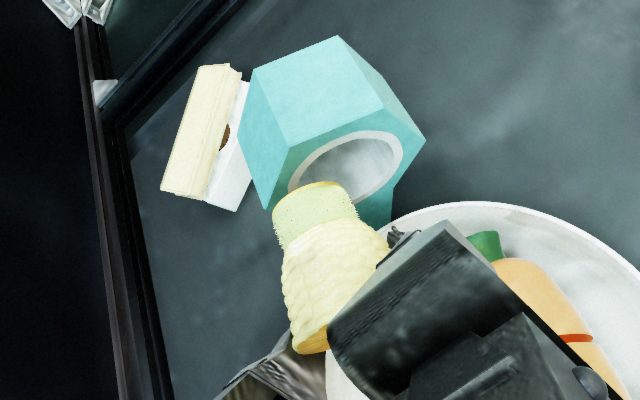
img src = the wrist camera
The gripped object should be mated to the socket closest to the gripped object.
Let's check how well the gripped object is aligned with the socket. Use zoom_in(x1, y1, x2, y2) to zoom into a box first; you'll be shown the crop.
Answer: zoom_in(170, 50, 490, 370)
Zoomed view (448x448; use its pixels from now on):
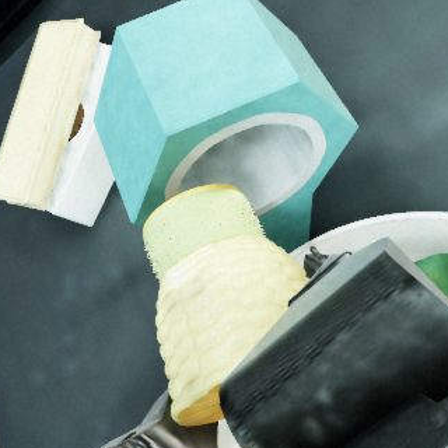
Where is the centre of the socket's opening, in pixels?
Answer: (247, 175)
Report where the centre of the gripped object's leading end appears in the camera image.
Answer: (193, 216)
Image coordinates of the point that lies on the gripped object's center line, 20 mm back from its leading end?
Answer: (227, 292)
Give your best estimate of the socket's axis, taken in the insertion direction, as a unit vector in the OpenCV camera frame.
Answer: [-0.36, -0.78, 0.51]
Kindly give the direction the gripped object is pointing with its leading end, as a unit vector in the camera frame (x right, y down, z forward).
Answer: [-0.37, -0.80, 0.47]
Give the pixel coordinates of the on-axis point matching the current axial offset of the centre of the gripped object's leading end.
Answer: (258, 196)
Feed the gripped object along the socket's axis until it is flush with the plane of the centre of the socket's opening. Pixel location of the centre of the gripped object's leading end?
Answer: (183, 194)
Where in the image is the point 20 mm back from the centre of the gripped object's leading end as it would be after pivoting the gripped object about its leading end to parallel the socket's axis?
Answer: (226, 290)
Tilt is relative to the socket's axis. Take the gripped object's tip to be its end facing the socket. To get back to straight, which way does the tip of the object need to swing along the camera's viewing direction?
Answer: Away from the camera
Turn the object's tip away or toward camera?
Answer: away
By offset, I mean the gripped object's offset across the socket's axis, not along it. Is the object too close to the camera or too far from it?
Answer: Too close
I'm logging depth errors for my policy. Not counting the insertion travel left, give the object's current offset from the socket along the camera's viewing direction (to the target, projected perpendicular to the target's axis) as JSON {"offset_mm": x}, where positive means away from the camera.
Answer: {"offset_mm": -4.5}
